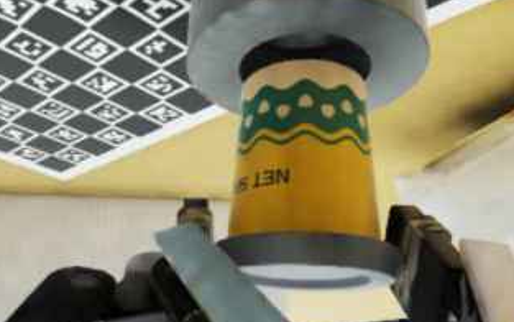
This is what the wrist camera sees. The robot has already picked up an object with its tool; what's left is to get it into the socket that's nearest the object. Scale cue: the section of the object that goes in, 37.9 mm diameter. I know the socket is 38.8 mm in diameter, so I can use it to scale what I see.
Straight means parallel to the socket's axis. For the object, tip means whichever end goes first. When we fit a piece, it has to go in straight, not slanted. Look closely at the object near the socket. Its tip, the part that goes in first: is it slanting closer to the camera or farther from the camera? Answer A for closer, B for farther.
A

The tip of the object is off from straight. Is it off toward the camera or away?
toward

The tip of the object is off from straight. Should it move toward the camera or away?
away
